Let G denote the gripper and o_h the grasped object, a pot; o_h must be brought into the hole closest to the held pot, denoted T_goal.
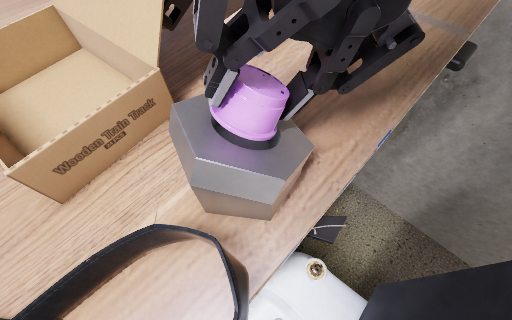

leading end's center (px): [243, 117]
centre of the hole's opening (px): [247, 125]
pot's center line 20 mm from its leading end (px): [253, 96]
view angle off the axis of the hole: 58°
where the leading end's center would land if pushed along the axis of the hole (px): [242, 122]

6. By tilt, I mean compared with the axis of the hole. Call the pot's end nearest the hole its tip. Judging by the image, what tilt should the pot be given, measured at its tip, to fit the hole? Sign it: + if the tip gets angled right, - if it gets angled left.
6°

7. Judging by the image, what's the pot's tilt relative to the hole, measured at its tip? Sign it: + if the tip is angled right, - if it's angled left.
-6°

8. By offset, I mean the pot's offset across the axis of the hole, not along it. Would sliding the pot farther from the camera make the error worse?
Yes

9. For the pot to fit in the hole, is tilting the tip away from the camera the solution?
Yes

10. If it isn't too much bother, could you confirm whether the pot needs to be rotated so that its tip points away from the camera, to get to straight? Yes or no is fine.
Yes

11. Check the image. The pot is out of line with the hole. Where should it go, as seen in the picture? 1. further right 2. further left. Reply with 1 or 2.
1

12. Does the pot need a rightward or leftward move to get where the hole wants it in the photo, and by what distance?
Rightward, 4.7 mm
